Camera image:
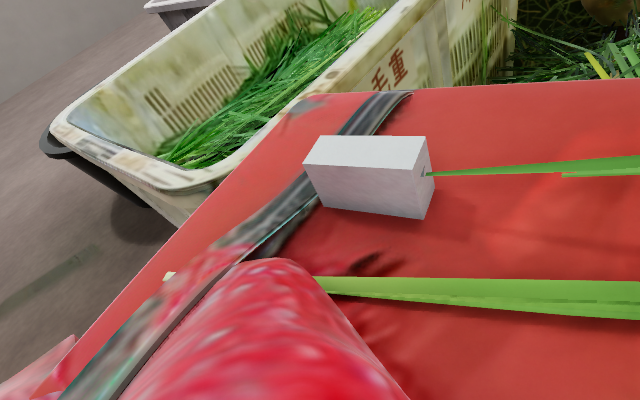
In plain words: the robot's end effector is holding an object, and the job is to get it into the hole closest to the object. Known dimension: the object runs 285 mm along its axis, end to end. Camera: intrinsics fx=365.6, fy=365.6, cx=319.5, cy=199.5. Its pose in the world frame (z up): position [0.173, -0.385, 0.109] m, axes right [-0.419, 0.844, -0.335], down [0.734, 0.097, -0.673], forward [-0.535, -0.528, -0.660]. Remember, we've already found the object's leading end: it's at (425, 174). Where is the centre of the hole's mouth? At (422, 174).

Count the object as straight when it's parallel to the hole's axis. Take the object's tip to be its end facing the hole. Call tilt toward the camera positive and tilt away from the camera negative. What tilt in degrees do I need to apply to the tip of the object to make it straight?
+5.5°
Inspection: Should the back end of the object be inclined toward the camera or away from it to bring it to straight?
The back end should be inclined 5.5° away from the camera.
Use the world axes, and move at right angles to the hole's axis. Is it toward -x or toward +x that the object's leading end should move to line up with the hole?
-x
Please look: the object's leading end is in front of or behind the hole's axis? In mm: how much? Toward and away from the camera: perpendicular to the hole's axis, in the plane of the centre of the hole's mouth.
In front, 3.6 mm
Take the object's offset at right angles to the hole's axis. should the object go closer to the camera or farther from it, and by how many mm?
farther from the camera, 3.6 mm
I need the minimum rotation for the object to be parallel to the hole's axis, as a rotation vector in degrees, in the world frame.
[-8, 0, 0]
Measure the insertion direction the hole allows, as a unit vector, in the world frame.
[0.00, -1.00, 0.00]
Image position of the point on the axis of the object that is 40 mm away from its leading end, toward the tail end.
(555, 168)
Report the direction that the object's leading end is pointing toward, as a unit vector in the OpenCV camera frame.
[-0.79, 0.01, 0.61]
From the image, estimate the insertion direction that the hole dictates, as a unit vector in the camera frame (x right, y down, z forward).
[-0.84, -0.10, 0.53]
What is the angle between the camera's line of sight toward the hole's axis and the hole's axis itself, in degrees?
73.4°
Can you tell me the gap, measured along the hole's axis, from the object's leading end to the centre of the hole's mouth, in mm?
2.2 mm
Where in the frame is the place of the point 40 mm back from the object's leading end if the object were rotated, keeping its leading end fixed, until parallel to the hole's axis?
(555, 182)
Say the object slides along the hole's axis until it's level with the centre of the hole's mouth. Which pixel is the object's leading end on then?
(420, 174)
